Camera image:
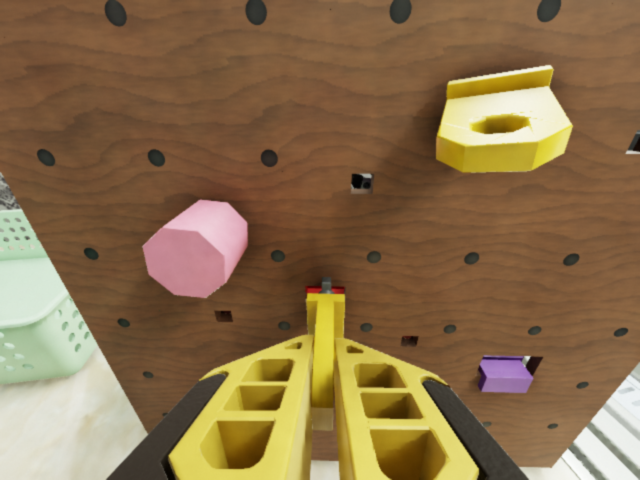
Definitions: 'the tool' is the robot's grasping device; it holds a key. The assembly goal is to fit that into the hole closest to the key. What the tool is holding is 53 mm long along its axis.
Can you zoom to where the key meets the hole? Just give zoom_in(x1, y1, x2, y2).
zoom_in(210, 220, 420, 430)
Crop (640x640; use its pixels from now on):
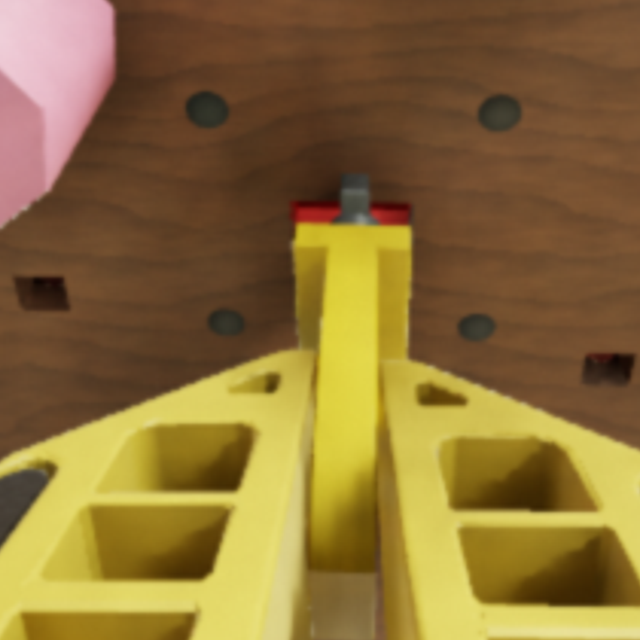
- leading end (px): (355, 216)
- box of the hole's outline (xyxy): [290, 201, 414, 250]
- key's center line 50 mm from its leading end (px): (343, 575)
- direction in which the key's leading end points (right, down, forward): [0.04, -0.51, 0.86]
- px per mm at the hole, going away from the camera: 5.3
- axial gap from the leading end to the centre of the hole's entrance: 0.11 cm
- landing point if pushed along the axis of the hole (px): (355, 211)
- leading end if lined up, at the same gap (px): (351, 231)
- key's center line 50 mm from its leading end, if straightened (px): (352, 563)

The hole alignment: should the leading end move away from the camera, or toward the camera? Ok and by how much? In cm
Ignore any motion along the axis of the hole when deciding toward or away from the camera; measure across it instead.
away, 0.27 cm

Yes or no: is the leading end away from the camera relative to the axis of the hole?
no

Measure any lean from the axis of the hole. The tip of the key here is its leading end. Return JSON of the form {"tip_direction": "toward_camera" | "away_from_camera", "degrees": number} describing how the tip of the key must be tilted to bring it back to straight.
{"tip_direction": "away_from_camera", "degrees": 2}

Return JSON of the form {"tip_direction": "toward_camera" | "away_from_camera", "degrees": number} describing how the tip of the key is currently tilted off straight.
{"tip_direction": "toward_camera", "degrees": 2}
